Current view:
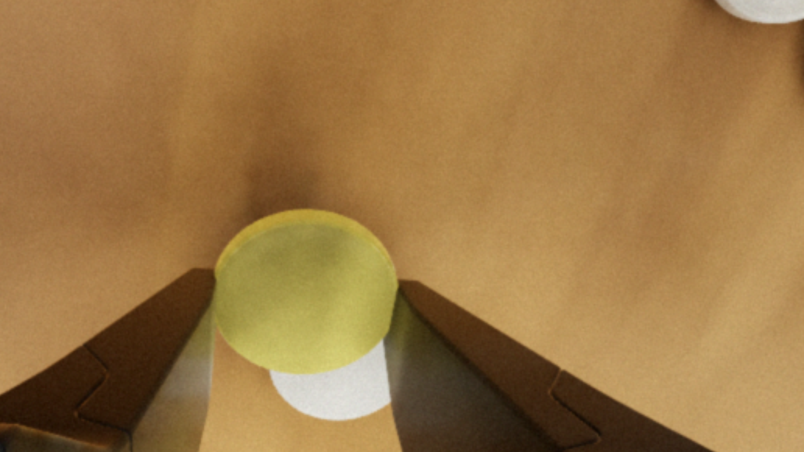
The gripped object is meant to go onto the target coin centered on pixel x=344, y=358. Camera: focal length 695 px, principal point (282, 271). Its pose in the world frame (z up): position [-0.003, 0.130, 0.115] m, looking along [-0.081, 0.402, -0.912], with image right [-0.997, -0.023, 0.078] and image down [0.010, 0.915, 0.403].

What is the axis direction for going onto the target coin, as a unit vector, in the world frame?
[0.00, 0.00, -1.00]

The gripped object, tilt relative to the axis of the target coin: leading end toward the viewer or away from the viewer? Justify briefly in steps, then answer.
Leading end at (303, 290)
10 mm back along its center line: (306, 329)
If it were straight, that would be at (311, 320)
The difference has a component of 7.6 px away from the viewer
At about 6.18 px/mm, that's 7.6 / 6.18 = 1.2 mm
Its rear end leans asin(1.2 / 10) = 7° that way, so its leading end points toward the viewer
Answer: toward

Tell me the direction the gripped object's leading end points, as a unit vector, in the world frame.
[-0.07, -0.15, -0.99]

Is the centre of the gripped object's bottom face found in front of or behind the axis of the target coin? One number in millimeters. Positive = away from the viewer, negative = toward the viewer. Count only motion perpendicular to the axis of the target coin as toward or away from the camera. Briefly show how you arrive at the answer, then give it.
Leading end at (303, 290), target coin at (344, 358)
Gap along the axis ≈ 14.3 mm
Pushed straight on, it lands at (295, 254)
Its miss has a component of 112.9 px toward the viewer
Scale that way ≈ 4.91 px/mm
Offset = 112.9 / 4.91 = 23.0 mm
Answer: -23.0

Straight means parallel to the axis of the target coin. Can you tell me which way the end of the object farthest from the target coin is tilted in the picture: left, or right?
Left

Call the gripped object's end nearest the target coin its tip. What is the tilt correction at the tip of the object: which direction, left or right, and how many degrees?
Left, 6°

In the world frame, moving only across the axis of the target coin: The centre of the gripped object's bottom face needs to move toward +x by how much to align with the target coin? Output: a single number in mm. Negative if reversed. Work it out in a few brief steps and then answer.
Move to the right ≈ 3.3 mm, along [-0.96, -0.29, 0.00]
Move away from the viewer ≈ 23.0 mm, along [-0.29, 0.96, 0.00]
x: 3.3 × -0.96 + 23.0 × -0.29 = -9.8 mm
Answer: -9.8

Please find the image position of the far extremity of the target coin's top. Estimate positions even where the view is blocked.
(360, 418)

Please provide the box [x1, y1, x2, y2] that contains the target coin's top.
[267, 289, 419, 421]

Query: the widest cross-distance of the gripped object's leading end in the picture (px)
183

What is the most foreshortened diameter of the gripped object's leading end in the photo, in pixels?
152
